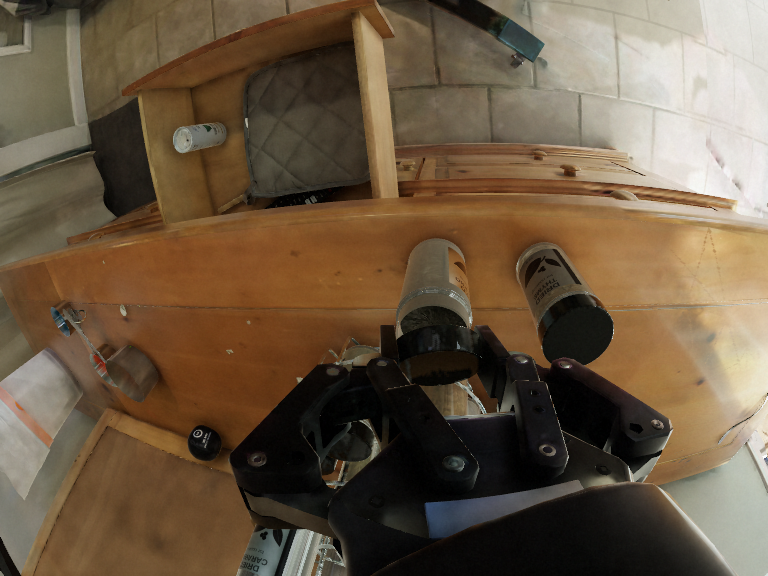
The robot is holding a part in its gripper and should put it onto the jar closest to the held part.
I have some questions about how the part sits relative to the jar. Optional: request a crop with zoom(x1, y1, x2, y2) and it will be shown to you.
zoom(360, 240, 530, 410)
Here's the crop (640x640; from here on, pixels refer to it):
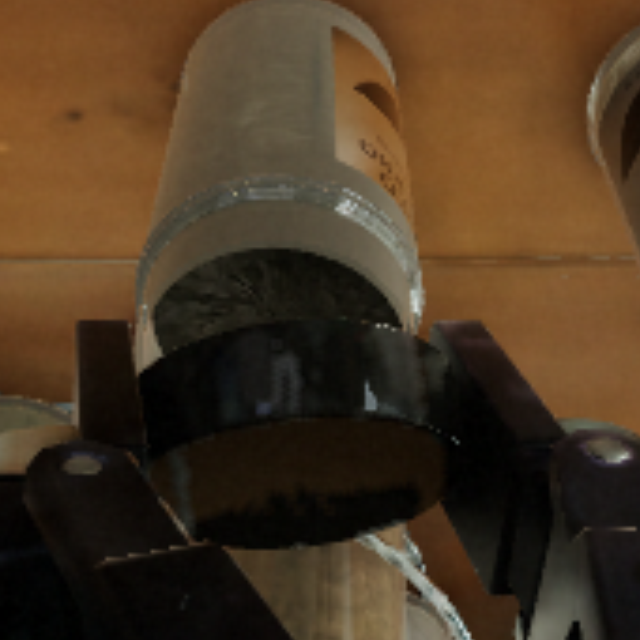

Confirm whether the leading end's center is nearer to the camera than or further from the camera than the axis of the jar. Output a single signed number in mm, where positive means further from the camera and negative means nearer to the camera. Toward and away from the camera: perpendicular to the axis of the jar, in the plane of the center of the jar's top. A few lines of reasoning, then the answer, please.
Leading end at (288, 403), jar at (274, 360)
Gap along the axis ≈ 12.4 mm
Pushed straight on, it lands at (291, 346)
Its miss has a component of 14.6 px nearer to the camera
Scale that way ≈ 5.65 px/mm
Offset = 14.6 / 5.65 = 2.6 mm
Answer: -2.6

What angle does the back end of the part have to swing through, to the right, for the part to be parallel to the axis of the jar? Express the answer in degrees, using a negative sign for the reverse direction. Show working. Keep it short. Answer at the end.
Leading end at (288, 403)
10 mm back along its center line: (294, 472)
If it were straight, that would be at (285, 454)
The difference has a component of 10.4 px to the right
At about 7.9 px/mm, that's 10.4 / 7.9 = 1.3 mm
Its back end leans asin(1.3 / 10) = 7° that way, so its leading end points to the left
Answer: -7

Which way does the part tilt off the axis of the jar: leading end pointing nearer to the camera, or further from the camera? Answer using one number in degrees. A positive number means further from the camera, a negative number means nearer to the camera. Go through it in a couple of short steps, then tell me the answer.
Leading end at (288, 403)
10 mm back along its center line: (294, 472)
If it were straight, that would be at (285, 454)
The difference has a component of 22.6 px further from the camera
At about 5.79 px/mm, that's 22.6 / 5.79 = 3.9 mm
Its back end leans asin(3.9 / 10) = 23° that way, so its leading end points nearer to the camera
Answer: -23

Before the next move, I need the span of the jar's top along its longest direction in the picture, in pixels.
283

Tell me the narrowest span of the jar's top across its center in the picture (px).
223

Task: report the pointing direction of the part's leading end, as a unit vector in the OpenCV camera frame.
[0.00, -0.80, 0.61]
